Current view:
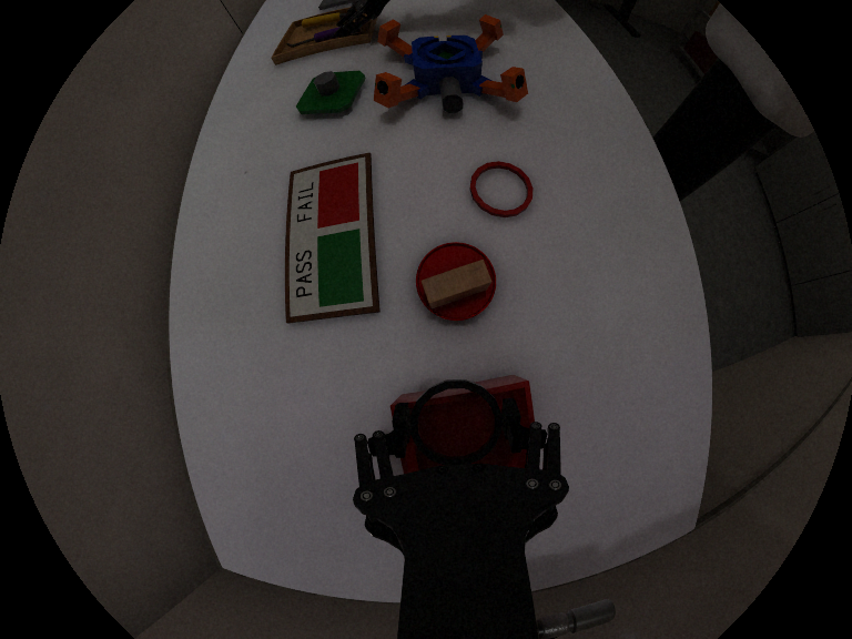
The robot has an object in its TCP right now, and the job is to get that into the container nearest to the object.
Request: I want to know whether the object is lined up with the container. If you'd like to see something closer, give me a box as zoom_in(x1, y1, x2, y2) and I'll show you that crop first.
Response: zoom_in(180, 219, 600, 639)
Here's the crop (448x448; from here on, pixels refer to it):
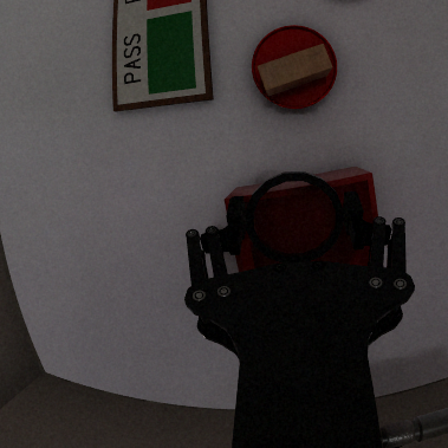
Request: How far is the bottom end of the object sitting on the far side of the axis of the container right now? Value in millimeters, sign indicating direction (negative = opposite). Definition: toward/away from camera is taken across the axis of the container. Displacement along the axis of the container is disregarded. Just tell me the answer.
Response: -29
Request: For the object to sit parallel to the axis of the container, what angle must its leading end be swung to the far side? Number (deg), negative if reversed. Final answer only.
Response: 4
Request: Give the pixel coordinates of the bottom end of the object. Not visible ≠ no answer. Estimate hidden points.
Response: [294, 217]
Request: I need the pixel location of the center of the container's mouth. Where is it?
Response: [310, 257]
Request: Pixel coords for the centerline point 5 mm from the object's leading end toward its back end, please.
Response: [294, 220]
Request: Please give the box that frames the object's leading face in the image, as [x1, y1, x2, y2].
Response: [246, 171, 341, 260]
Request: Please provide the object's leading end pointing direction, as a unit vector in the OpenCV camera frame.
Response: [0.07, 0.02, 1.00]
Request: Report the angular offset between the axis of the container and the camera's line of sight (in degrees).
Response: 22
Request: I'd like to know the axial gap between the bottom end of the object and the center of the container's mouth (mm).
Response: 6
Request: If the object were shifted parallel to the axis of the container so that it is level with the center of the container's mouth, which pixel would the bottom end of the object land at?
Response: [294, 215]
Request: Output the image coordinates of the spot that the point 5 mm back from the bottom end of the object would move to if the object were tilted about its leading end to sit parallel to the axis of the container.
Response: [294, 219]
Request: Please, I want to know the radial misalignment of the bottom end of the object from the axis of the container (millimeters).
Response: 30
